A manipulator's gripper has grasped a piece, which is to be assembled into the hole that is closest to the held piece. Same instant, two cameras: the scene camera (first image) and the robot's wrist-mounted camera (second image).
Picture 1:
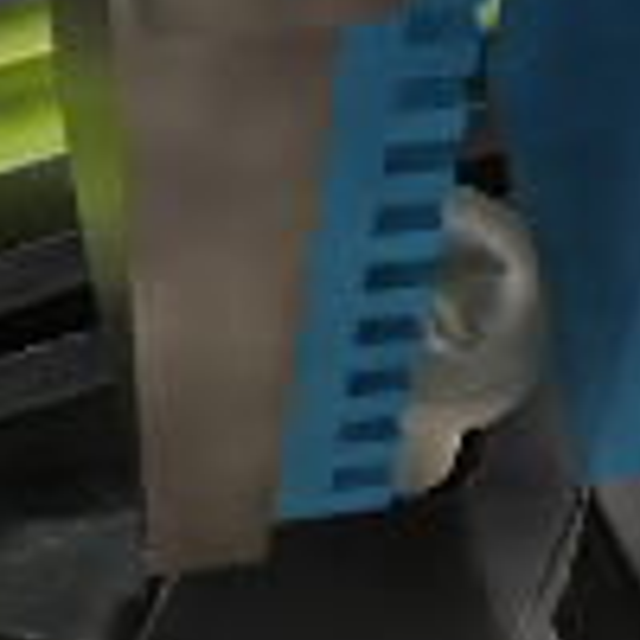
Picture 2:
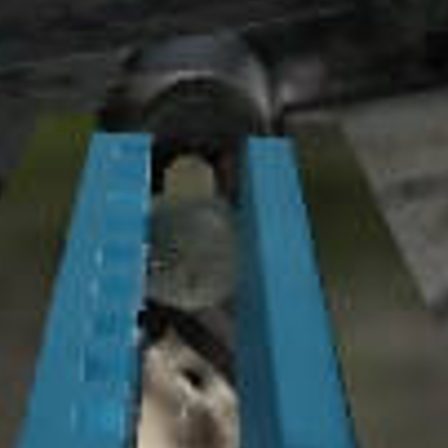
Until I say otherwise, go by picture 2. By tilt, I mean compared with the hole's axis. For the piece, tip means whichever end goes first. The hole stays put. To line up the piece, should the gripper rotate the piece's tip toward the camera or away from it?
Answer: Rotate the tip 4° away from the camera.

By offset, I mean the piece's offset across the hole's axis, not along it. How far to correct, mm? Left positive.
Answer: -1 mm
